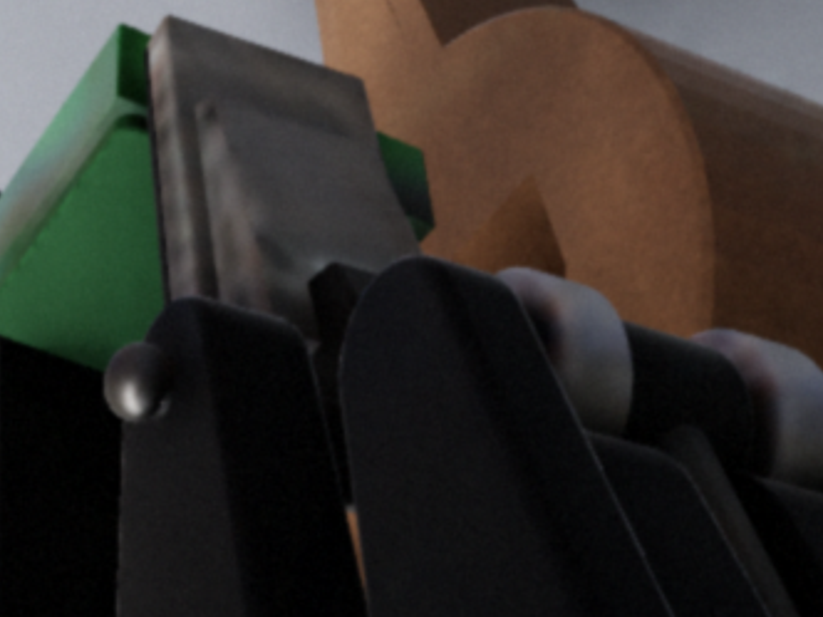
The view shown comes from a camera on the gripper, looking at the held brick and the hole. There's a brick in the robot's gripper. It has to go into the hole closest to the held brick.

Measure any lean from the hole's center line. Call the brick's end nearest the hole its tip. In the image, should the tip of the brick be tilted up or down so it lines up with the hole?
up

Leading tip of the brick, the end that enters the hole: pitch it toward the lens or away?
Away

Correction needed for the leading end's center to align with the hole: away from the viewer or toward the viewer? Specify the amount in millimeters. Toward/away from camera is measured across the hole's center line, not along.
away, 12.2 mm

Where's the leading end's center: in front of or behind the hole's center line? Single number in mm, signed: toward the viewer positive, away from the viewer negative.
+12.2

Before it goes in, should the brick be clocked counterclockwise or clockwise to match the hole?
counterclockwise
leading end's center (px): (335, 297)
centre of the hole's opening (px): (450, 333)
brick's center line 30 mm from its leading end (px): (54, 188)
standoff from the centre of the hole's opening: 21.3 mm
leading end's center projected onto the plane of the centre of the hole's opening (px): (517, 354)
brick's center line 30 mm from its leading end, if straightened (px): (51, 208)
